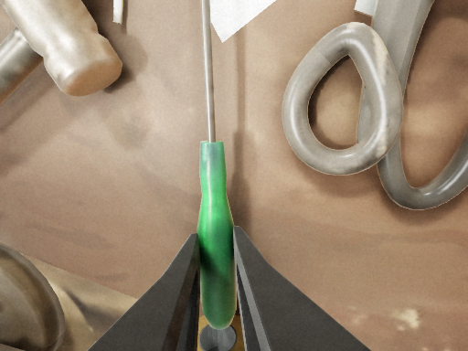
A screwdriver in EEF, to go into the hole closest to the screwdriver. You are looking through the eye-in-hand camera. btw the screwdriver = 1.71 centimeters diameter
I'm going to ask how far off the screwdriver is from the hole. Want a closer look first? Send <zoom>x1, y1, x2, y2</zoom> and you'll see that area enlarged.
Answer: <zoom>130, 171, 310, 351</zoom>
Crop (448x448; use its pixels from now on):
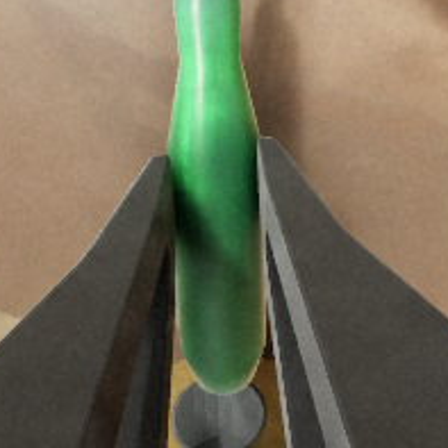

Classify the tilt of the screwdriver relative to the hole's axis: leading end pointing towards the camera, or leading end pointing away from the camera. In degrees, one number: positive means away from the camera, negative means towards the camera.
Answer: 0

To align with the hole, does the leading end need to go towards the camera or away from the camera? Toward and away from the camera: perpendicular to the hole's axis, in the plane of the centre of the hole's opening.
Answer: towards

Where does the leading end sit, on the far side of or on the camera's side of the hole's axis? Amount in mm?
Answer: far side, 2.4 mm
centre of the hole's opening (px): [219, 414]
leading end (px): [224, 372]
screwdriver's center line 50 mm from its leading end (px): [214, 151]
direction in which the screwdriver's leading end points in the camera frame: [0.02, 0.96, 0.28]
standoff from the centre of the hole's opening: 7.9 mm
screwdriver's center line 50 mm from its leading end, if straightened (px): [213, 151]
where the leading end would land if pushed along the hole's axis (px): [226, 402]
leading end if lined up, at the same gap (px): [217, 383]
